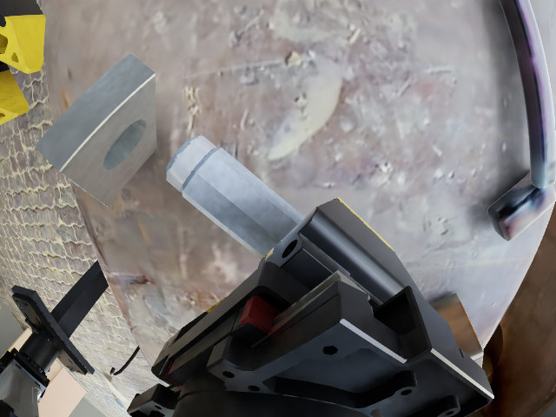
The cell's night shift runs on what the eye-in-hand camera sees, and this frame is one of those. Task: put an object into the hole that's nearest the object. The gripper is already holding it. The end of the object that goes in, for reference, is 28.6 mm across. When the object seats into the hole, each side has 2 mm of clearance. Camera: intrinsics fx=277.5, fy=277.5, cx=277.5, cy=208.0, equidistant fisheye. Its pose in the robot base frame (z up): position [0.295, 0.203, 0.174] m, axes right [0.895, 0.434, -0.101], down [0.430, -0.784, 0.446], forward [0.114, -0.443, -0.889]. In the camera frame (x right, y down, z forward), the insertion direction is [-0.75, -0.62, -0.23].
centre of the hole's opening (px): (125, 145)
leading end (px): (180, 154)
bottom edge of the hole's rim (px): (106, 170)
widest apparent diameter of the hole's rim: 64 px
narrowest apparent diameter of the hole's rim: 20 px
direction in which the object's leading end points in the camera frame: [-0.76, -0.63, -0.17]
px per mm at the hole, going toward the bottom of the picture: 1.9
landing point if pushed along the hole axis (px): (142, 122)
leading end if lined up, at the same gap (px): (162, 177)
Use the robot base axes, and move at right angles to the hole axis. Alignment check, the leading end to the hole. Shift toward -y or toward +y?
-y
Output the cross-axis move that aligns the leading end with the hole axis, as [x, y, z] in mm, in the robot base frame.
[-3.5, -12.6, 6.5]
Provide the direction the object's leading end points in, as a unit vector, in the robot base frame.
[-0.97, 0.24, -0.06]
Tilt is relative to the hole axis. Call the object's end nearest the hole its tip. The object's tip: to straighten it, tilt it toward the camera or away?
Toward, by 3.6°.
